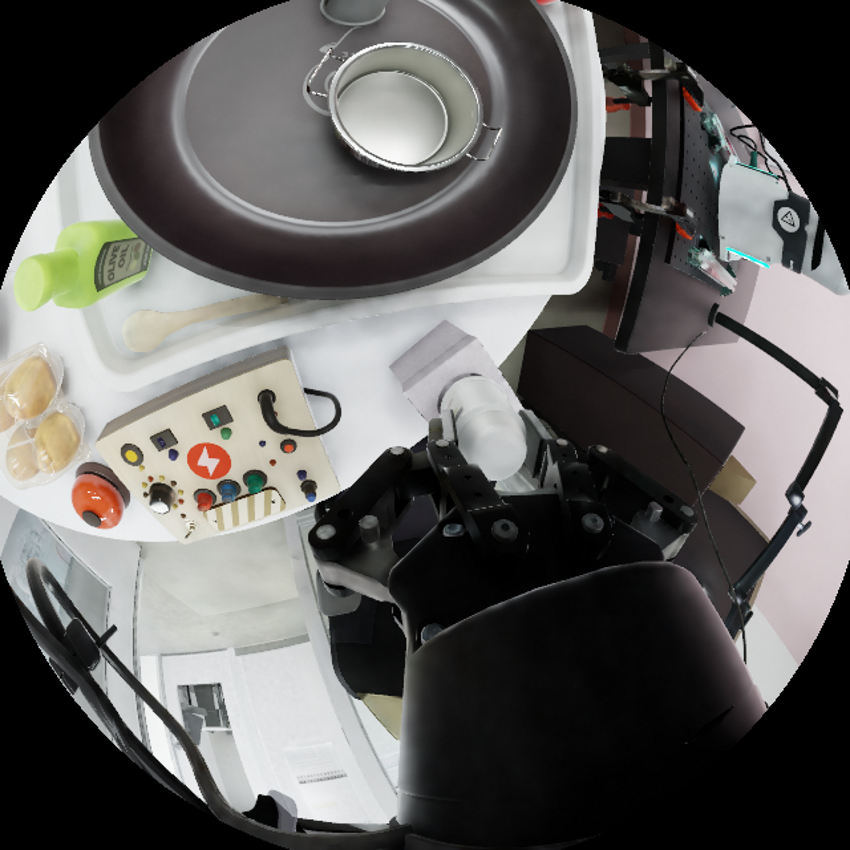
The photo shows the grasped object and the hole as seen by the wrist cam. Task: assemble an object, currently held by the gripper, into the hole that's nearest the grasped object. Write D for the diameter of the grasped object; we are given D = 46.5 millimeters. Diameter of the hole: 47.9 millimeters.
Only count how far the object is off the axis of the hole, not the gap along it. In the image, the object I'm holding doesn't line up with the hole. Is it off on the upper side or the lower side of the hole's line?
upper
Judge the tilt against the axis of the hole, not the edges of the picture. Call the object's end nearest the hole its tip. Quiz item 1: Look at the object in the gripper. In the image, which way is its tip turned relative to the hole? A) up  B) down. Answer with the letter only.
B
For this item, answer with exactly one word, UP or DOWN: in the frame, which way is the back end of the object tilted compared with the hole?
UP
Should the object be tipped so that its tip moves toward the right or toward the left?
Its tip should move toward the left.
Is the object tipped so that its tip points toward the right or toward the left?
Its tip points toward the right.
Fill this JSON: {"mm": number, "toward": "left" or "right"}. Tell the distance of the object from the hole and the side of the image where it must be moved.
{"mm": 2.5, "toward": "right"}
